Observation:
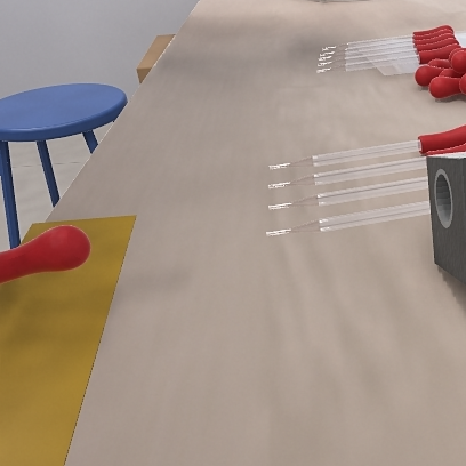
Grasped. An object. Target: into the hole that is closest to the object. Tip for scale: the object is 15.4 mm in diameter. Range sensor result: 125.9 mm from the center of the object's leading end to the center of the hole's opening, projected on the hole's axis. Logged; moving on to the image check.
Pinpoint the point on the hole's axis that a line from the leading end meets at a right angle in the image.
x=84, y=241
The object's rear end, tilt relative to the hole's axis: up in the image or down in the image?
Down
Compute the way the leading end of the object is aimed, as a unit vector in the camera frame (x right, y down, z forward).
[0.94, -0.27, -0.20]
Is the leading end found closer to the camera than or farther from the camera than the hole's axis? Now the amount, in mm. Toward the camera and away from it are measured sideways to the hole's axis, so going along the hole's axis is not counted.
Farther, 0.5 mm
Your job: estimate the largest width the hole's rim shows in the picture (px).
49 px
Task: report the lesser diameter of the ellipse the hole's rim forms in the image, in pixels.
14 px
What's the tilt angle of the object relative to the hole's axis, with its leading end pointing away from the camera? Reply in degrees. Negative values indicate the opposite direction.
-20
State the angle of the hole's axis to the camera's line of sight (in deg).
73 degrees
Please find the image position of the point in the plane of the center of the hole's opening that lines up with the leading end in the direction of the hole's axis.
x=442, y=199
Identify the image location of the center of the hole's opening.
x=443, y=198
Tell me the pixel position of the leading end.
x=84, y=241
